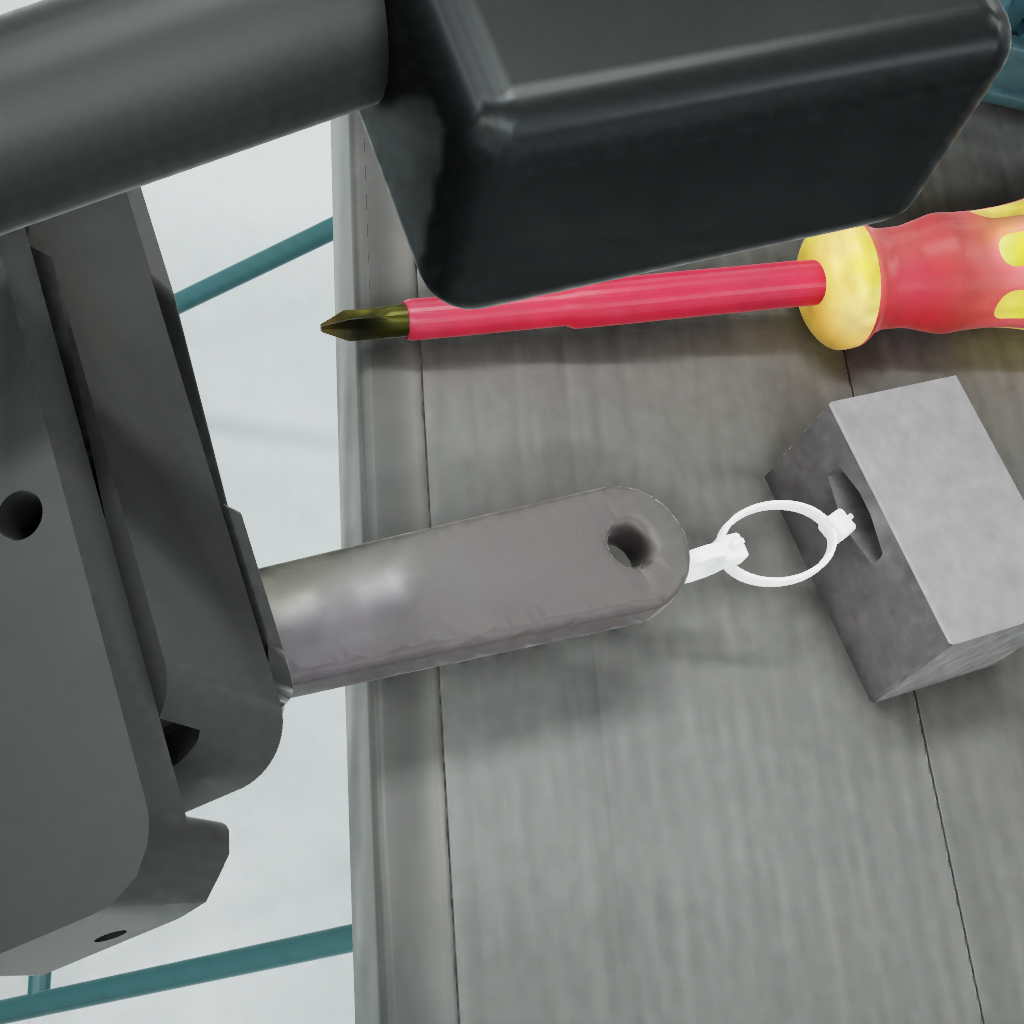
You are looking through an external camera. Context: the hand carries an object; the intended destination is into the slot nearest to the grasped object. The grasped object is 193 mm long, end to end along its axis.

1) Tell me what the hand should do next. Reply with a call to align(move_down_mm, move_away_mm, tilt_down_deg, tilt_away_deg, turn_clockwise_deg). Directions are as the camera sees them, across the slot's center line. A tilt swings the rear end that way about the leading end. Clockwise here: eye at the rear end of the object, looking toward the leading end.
align(-1.5, -1.1, 0, 2, 0)
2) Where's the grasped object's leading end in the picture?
(853, 523)
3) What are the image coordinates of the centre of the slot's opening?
(854, 514)
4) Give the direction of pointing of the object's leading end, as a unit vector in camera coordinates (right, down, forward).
[0.88, -0.19, 0.44]
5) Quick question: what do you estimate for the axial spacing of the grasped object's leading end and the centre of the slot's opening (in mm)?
0.1 mm
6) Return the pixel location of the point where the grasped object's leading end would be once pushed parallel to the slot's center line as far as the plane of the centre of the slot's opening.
(853, 523)
